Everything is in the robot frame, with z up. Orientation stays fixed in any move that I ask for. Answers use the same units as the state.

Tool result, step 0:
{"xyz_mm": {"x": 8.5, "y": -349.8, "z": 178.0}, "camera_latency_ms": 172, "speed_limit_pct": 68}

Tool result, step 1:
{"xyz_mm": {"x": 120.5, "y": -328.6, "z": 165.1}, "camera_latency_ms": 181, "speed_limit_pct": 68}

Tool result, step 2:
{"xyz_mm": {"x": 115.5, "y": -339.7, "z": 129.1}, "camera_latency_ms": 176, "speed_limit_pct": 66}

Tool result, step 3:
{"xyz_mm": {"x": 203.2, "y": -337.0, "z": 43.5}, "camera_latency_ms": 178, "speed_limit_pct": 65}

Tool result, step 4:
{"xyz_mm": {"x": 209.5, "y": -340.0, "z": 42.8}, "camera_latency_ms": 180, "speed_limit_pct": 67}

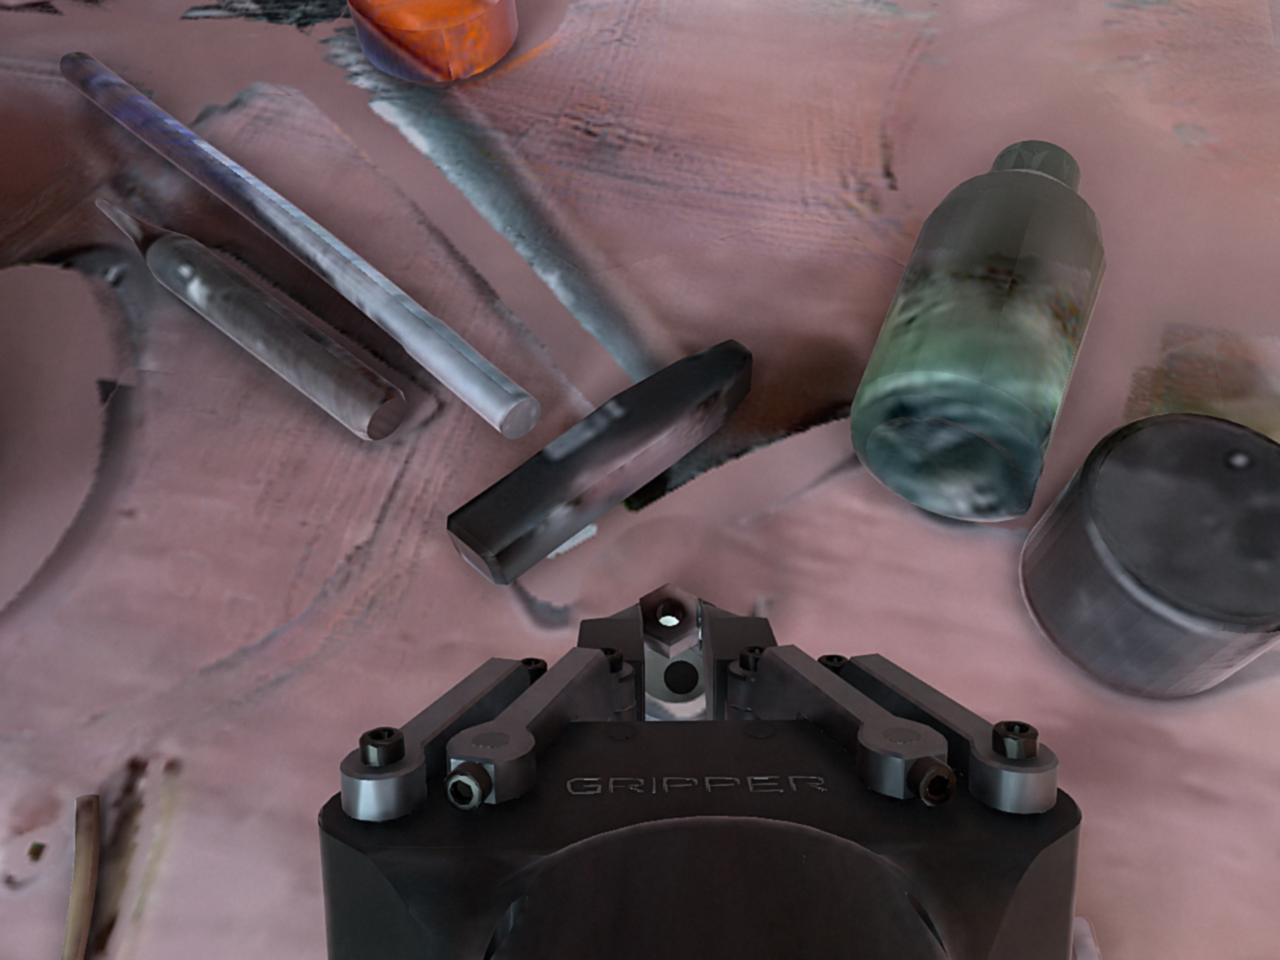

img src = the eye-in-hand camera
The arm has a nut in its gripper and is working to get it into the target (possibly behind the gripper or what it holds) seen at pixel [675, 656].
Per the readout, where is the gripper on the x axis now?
209.5
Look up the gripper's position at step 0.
{"x": 8.5, "y": -349.8, "z": 178.0}
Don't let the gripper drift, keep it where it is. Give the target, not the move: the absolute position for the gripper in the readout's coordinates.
{"x": 209.5, "y": -340.0, "z": 42.8}
